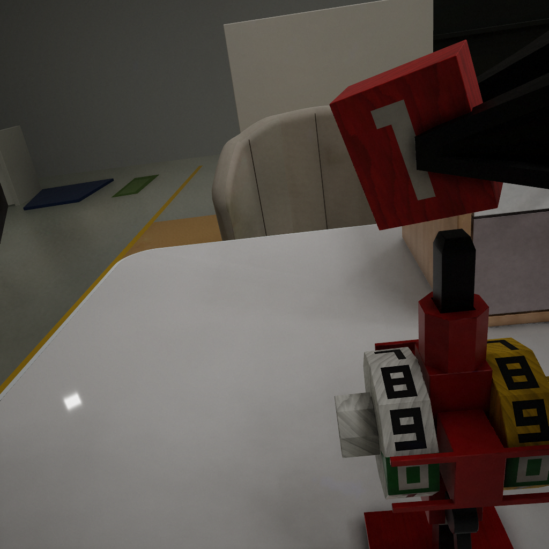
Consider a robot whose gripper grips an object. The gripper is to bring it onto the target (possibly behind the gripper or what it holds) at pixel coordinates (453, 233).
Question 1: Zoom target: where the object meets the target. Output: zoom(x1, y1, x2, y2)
zoom(320, 90, 530, 300)
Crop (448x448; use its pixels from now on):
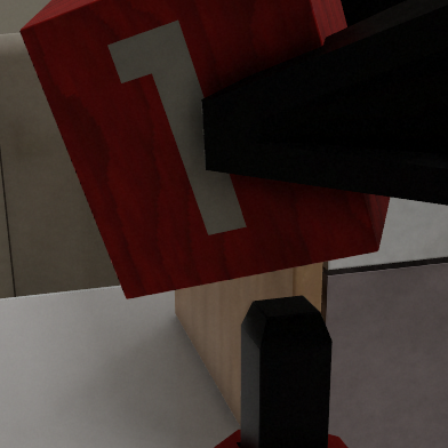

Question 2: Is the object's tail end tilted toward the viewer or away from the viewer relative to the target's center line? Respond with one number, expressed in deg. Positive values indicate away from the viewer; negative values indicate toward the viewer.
-8

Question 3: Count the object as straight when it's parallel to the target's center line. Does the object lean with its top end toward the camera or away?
toward

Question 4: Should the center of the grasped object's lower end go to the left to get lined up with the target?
No

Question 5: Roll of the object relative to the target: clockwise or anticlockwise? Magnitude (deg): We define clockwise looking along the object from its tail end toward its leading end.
Clockwise, 23°

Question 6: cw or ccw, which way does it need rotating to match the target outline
ccw

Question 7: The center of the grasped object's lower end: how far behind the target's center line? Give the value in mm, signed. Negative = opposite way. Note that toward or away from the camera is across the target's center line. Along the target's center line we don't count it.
-5.2

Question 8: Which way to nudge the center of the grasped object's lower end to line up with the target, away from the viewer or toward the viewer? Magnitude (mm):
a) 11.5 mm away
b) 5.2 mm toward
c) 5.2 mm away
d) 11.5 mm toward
c

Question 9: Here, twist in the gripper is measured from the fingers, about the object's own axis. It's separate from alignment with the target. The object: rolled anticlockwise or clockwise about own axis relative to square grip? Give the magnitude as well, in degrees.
Clockwise, 17°

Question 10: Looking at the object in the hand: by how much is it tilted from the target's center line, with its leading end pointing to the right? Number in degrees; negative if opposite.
16

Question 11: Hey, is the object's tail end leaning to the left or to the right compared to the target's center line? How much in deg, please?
Left, 16°

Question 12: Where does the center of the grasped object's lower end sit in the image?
(254, 249)

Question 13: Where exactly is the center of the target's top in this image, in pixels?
(284, 305)

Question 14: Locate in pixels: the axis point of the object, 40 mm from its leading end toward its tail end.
(177, 15)

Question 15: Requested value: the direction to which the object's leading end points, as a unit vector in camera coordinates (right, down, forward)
[0.43, 0.81, 0.41]

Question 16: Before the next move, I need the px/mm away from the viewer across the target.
2.1

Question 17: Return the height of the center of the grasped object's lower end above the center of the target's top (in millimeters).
11.9 mm

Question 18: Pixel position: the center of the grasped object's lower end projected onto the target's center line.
(286, 238)
